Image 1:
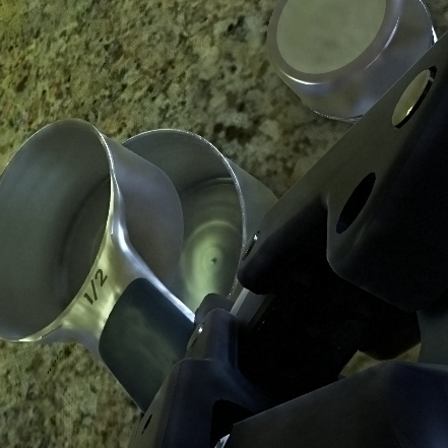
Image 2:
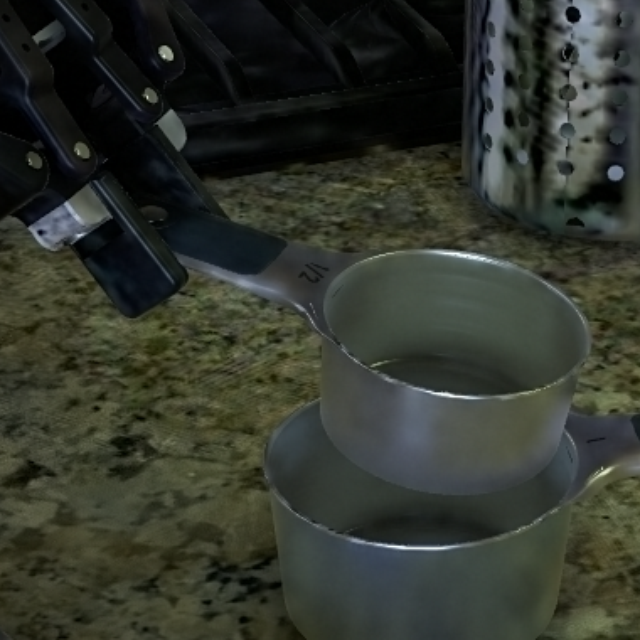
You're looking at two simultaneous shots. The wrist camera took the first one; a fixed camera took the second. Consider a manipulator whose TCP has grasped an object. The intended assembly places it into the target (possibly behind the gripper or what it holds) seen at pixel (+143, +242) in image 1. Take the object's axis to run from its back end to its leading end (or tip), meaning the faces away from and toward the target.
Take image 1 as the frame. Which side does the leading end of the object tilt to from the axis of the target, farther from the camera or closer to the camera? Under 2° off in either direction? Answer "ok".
closer
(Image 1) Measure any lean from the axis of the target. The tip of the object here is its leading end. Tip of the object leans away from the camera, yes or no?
No
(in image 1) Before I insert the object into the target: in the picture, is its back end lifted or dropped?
Lifted
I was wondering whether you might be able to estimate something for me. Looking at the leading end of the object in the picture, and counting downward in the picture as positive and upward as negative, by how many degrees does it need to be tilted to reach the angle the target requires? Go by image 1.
-3°
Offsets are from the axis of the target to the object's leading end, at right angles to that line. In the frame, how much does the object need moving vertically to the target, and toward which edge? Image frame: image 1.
5 mm, toward the top edge
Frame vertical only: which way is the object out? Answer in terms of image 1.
Toward the bottom
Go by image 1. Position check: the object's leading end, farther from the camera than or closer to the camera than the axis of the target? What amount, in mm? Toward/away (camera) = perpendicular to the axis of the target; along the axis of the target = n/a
farther, 4 mm
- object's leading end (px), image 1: (118, 250)
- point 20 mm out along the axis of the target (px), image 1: (104, 232)
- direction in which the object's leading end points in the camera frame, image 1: [0.64, 0.30, 0.70]
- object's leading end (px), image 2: (439, 425)
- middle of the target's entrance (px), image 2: (422, 456)
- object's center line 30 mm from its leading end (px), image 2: (454, 333)
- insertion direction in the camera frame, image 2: [-0.03, 0.90, 0.45]
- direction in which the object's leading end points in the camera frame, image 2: [-0.15, 0.86, 0.49]
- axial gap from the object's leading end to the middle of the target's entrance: 7 mm
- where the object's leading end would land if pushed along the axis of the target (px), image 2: (439, 447)
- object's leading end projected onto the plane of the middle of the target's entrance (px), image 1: (131, 253)
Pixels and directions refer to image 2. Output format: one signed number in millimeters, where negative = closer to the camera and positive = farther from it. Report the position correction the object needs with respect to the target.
-5
